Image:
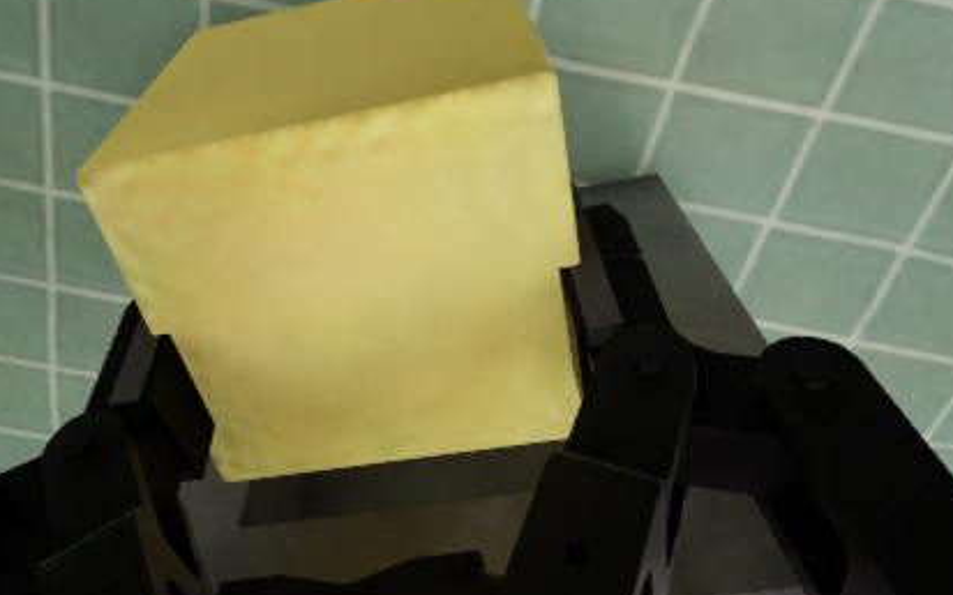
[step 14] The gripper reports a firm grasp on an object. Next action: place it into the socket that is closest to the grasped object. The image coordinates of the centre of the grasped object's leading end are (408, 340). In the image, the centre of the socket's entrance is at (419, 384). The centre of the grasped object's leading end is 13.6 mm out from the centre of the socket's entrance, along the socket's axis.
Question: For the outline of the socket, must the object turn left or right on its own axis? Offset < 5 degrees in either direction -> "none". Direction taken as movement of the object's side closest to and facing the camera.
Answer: none

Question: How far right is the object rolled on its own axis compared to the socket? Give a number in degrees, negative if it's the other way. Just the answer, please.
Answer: 0

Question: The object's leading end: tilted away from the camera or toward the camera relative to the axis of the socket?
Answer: away
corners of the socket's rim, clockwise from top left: (294, 320), (555, 277), (611, 481), (237, 528)
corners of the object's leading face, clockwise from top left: (280, 276), (546, 231), (603, 436), (223, 485)
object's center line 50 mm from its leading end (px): (355, 144)
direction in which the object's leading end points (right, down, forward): [0.21, 0.84, 0.49]
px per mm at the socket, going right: 4.3
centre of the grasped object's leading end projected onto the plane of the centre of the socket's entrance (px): (421, 386)
